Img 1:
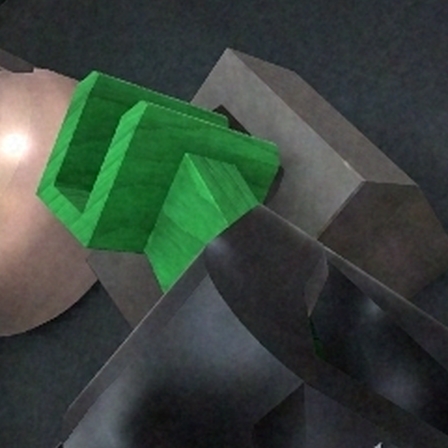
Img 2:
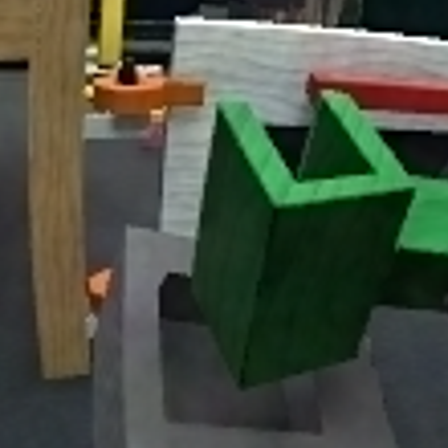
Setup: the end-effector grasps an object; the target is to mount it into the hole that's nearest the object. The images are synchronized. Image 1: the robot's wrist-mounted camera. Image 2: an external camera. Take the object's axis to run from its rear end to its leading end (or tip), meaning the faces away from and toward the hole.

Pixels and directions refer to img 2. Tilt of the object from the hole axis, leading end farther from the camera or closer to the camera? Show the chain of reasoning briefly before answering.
If it were straight, the object would be seen about 47° from end-on
It's seen about 43° from end-on
Its rear end leans 47 - 43 = 4° closer to the camera, so its leading end points farther from the camera
Answer: farther
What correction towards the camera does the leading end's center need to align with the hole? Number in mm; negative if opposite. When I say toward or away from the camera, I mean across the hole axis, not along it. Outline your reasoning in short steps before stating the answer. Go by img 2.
Img 2: leading end at [267, 317], hole at [236, 350]
Img 1: leading end at [229, 186], hole at [213, 188]
Let g be the gap along the axis, d the offset away from img 2's camera, and s the offset to the right in img 2
s ≈ 2.7 mm
In img 2 it looks 7.9 mm out along the axis: 0.7 g + 0.72 d - 0.01 s = 7.9
In img 1 it looks -3.8 mm out along the axis: 0.61 g - 0.72 d - 0.33 s = -3.8
Solving: g = 3.8 mm, d = 7.3 mm
Answer: +7.3
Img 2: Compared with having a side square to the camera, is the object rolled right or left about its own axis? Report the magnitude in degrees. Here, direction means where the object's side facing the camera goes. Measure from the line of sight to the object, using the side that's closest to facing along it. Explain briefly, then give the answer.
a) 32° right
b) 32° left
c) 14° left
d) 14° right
Across its leading end, its midline runs from [209, 330] to [323, 304]
Square to the camera, that would run from [207, 303] to [328, 330]
So it's rolled about 32° right
Answer: a
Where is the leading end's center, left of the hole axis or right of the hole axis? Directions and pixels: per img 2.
right
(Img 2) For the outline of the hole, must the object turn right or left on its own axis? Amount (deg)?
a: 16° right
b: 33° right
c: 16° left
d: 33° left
c
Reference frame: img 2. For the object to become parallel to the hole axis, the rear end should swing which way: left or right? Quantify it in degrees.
right, 10°
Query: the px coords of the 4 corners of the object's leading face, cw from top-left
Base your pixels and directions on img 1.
[223, 115], [287, 151], [235, 263], [179, 217]
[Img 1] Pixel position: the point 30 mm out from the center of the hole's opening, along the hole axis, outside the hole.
[125, 184]
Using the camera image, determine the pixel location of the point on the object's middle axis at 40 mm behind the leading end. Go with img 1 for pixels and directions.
[84, 153]
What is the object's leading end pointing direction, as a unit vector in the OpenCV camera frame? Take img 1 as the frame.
[0.67, 0.16, 0.72]
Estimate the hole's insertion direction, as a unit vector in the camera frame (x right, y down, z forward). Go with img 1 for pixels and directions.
[0.57, 0.03, 0.82]
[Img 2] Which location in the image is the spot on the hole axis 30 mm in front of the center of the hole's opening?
[295, 227]
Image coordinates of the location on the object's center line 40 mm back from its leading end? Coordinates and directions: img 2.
[311, 137]
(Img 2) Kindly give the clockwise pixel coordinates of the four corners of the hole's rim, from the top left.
[157, 270], [296, 292], [324, 434], [164, 421]
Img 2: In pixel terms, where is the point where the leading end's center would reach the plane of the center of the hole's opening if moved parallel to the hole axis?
[261, 331]
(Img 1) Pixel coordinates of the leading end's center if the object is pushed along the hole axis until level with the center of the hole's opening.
[239, 187]
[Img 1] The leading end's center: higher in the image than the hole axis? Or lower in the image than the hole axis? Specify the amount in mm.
higher, 0.6 mm
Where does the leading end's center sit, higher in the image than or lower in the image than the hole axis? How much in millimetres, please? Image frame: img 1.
higher, 0.6 mm
